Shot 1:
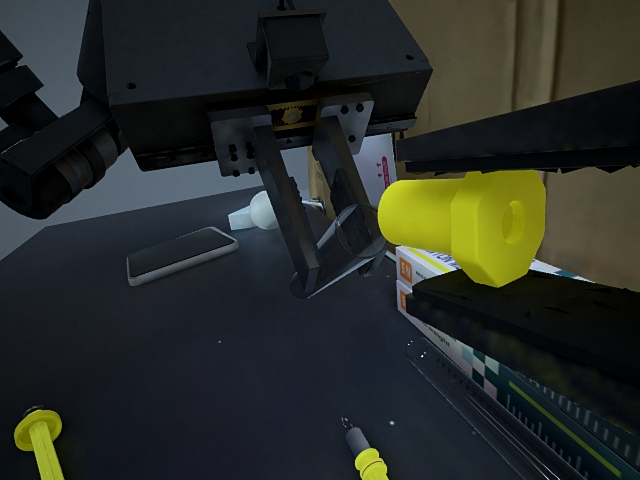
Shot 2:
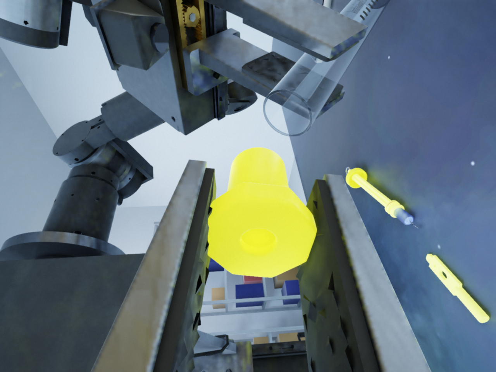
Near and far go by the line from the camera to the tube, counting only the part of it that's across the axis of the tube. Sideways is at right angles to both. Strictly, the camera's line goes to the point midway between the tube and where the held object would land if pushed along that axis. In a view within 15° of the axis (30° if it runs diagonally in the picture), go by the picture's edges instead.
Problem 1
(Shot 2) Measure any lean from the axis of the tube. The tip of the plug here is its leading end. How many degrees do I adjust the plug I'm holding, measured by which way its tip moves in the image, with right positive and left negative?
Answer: 17°

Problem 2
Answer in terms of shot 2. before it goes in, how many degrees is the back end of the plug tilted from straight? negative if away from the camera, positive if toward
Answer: +26°

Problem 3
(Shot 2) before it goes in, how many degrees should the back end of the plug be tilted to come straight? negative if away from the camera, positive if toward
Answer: -26°

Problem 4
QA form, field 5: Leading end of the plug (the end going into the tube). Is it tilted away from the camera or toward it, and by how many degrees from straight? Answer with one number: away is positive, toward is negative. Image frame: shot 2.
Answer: 26°

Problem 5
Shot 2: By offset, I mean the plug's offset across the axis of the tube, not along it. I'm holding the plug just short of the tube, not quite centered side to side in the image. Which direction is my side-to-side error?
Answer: Rightward.

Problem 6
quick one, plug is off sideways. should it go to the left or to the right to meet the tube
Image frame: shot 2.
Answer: to the left

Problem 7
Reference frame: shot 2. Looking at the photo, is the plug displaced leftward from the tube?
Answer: No
